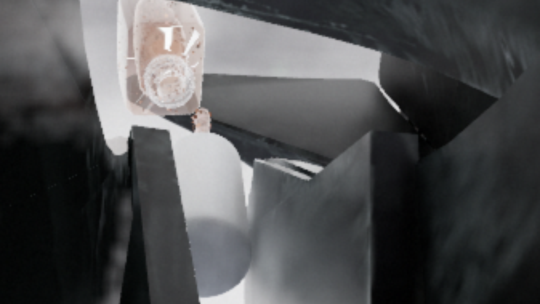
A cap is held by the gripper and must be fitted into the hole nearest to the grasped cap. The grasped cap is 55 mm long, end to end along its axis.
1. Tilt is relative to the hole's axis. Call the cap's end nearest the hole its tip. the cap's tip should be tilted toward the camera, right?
yes
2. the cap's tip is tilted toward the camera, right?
no
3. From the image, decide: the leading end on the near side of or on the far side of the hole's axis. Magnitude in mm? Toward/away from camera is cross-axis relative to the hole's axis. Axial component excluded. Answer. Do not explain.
4 mm to the far side
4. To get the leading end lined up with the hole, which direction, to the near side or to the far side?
near side
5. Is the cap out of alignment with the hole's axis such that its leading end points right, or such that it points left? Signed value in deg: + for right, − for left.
8
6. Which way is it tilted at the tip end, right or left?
right
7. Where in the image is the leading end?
(201, 114)
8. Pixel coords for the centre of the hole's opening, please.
(171, 88)
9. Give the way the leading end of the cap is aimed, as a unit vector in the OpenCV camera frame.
[-0.04, -0.32, 0.95]
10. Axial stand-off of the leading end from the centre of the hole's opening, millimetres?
10 mm
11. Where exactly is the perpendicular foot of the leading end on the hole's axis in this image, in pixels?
(177, 106)
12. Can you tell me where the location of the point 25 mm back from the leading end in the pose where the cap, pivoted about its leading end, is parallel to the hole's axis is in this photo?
(223, 170)
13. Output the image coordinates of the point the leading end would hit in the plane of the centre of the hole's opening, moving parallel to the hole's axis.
(194, 96)
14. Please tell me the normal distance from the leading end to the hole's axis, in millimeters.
6
